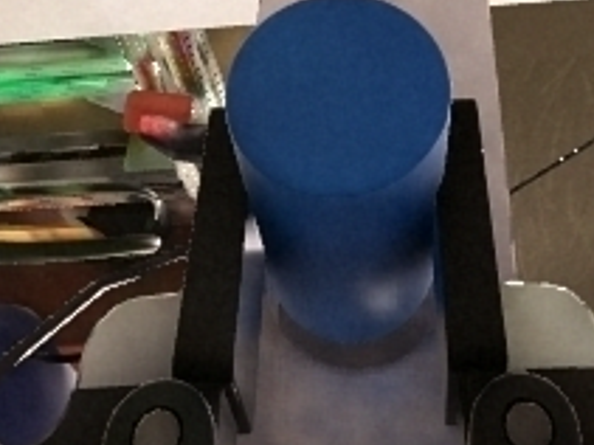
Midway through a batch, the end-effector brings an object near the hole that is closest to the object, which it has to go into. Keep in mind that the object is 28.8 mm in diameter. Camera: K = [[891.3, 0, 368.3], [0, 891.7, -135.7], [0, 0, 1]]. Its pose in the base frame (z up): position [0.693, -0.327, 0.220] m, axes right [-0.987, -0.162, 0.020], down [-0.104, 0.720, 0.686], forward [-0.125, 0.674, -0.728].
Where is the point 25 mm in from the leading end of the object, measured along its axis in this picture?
(346, 192)
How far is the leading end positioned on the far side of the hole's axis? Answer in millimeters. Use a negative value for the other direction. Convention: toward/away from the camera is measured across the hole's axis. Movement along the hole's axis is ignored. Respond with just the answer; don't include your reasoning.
0
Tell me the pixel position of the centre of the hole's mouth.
(357, 271)
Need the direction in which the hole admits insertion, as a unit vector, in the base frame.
[-0.22, 0.98, 0.00]
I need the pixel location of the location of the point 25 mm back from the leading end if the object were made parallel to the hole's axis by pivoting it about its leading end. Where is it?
(340, 184)
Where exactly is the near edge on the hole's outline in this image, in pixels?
(373, 369)
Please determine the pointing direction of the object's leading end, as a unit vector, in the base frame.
[-0.18, 0.98, -0.05]
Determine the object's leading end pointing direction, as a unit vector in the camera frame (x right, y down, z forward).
[0.02, 0.69, 0.72]
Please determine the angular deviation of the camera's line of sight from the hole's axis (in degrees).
22 deg
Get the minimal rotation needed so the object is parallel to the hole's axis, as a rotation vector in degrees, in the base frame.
[3, 1, 2]
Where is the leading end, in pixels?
(352, 254)
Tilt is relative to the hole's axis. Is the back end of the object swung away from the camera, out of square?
No
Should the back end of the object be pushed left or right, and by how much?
Left, 2°
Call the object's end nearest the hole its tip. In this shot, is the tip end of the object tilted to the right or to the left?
It's tilted to the left.
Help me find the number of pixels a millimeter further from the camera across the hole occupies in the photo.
5.7
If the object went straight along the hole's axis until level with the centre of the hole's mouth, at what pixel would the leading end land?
(354, 270)
